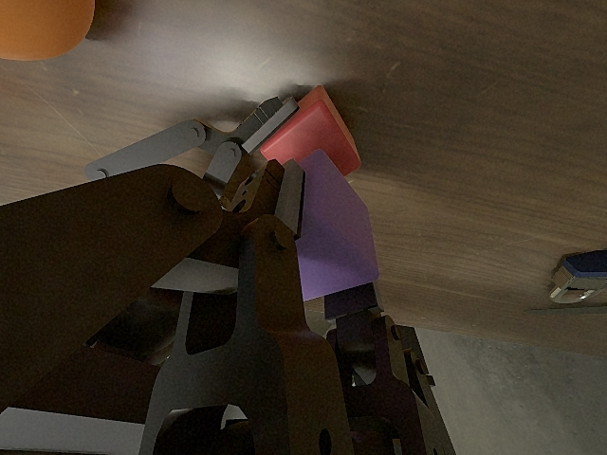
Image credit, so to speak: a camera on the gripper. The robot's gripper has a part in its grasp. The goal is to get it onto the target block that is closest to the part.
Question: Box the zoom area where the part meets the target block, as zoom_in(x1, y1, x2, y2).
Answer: zoom_in(130, 70, 380, 320)
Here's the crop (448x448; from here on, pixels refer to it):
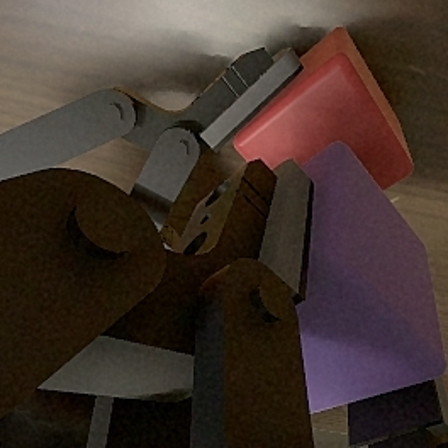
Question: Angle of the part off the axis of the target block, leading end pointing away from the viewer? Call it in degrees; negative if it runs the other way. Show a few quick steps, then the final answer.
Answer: If it were straight, the part would be seen about 35° from end-on
It's seen about 39° from end-on
Its rear end leans 39 - 35 = 4° away from the viewer, so its leading end points toward the viewer
Final answer: -4
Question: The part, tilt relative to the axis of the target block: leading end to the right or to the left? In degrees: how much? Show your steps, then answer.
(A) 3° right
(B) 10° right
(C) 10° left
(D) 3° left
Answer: Leading end at (325, 233)
30 mm back along its center line: (316, 316)
If it were straight, that would be at (323, 311)
The difference has a component of 6.4 px to the left
At about 4.46 px/mm, that's 6.4 / 4.46 = 1.4 mm
Its rear end leans asin(1.4 / 30) = 3° that way, so its leading end points to the right
Final answer: A
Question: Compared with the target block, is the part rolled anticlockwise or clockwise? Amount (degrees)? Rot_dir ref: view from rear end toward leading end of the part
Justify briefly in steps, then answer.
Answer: Across its leading end, its midline runs from (273, 263) to (388, 196)
Matched to the target block, that would run from (272, 262) to (390, 198)
So it's rolled about 2° anticlockwise
Final answer: 2° anticlockwise
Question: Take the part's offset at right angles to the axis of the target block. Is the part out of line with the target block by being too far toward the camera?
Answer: No
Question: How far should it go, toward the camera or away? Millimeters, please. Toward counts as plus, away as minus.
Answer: +11.6 mm
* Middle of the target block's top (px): (324, 159)
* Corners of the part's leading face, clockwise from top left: (223, 220), (340, 134), (427, 246), (315, 300)
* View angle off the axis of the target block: 25°
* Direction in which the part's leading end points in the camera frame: [0.09, -0.71, 0.69]
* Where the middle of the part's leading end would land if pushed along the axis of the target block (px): (326, 193)
